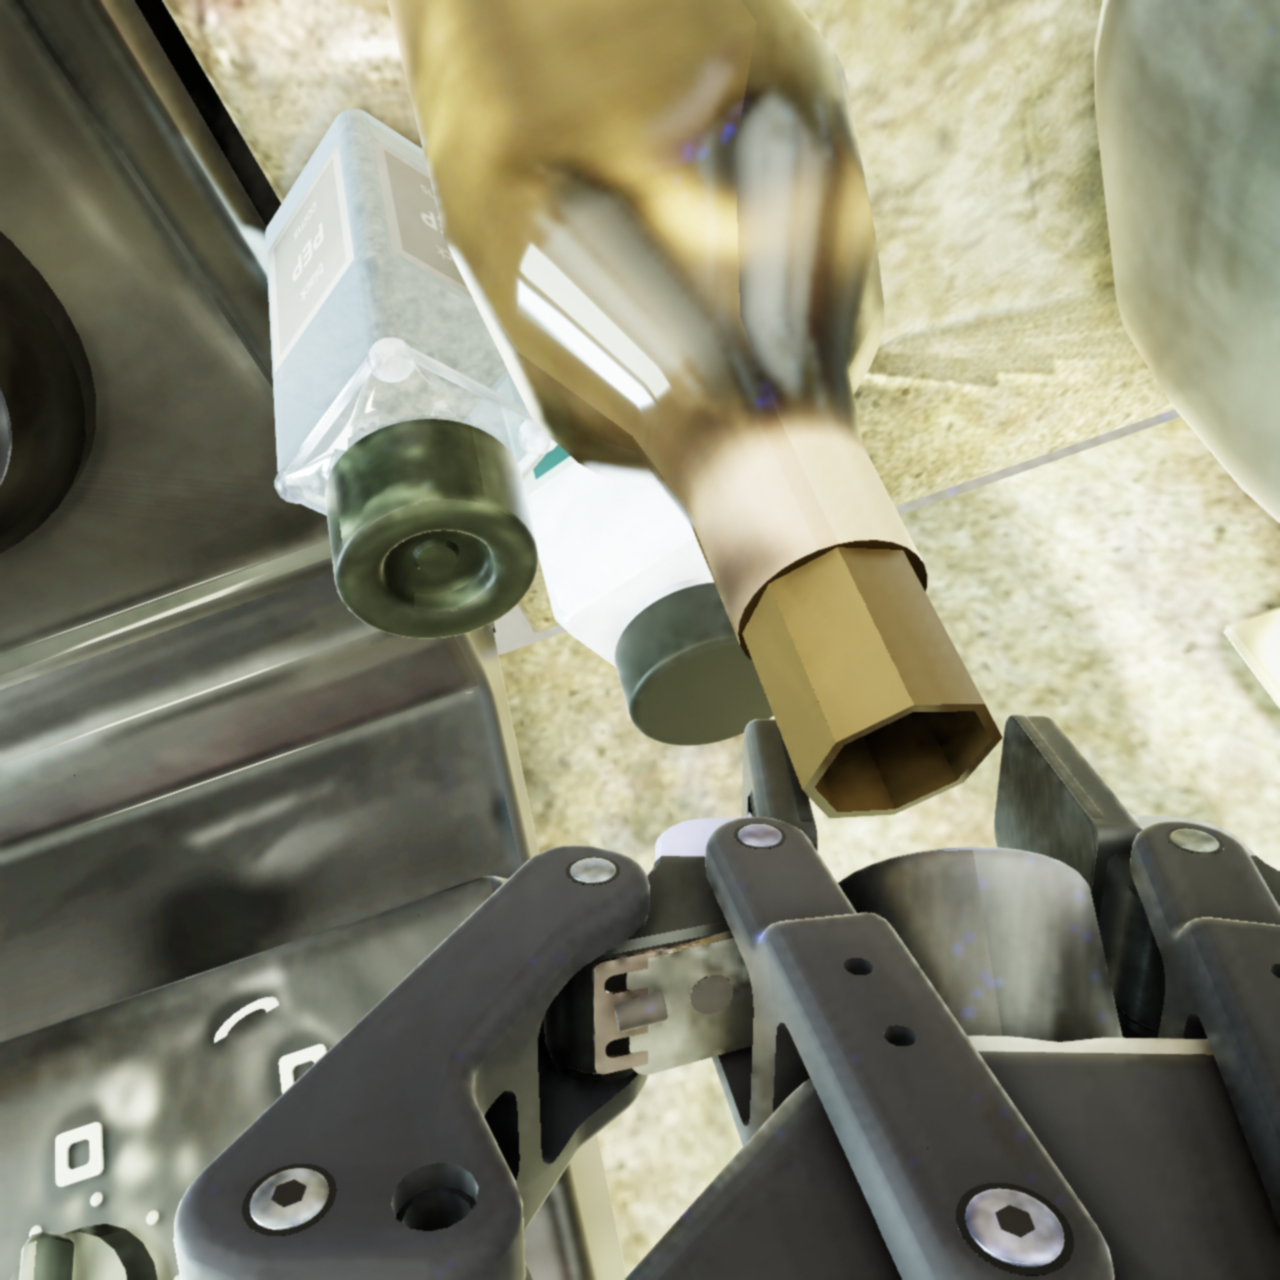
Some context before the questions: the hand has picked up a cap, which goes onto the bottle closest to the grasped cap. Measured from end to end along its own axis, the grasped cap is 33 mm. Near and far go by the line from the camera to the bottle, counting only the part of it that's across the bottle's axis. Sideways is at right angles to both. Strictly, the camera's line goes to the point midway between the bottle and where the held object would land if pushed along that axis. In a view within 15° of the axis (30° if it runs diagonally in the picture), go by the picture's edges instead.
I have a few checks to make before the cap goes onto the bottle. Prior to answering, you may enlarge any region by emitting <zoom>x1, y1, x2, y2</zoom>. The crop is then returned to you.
<zoom>640, 620, 1190, 1170</zoom>
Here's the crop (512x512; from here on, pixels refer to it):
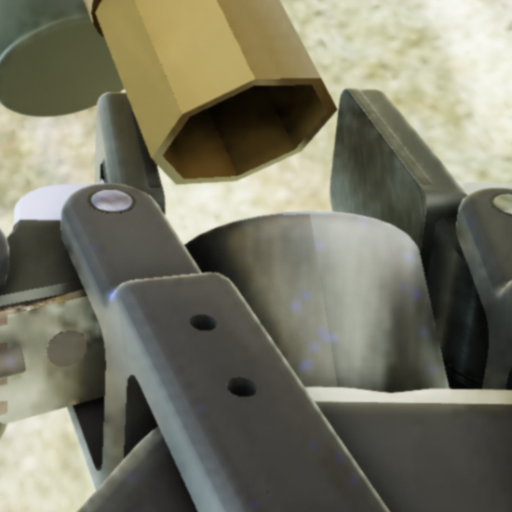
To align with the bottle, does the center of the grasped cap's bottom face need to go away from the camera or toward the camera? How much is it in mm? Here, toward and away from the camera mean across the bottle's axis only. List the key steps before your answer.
Leading end at (290, 255), bottle at (245, 133)
Gap along the axis ≈ 14.7 mm
Pushed straight on, it lands at (246, 159)
Its miss has a component of 24.0 px away from the camera
Scale that way ≈ 3.37 px/mm
Offset = 24.0 / 3.37 = 7.1 mm
Answer: Toward, 7.1 mm
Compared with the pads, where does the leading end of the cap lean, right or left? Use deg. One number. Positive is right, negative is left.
0
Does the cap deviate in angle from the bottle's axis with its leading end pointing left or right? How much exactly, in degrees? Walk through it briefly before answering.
Leading end at (290, 255)
10 mm back along its center line: (301, 332)
If it were straight, that would be at (323, 328)
The difference has a component of 21.8 px left
At about 8.24 px/mm, that's 21.8 / 8.24 = 2.6 mm
Its tail end leans asin(2.6 / 10) = 15° that way, so its leading end points right
Answer: Right, 15°
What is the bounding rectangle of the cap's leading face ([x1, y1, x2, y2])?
[170, 205, 417, 296]
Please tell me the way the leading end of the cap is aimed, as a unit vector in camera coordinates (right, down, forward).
[0.02, -0.83, 0.56]
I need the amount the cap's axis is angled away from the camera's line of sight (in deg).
69°
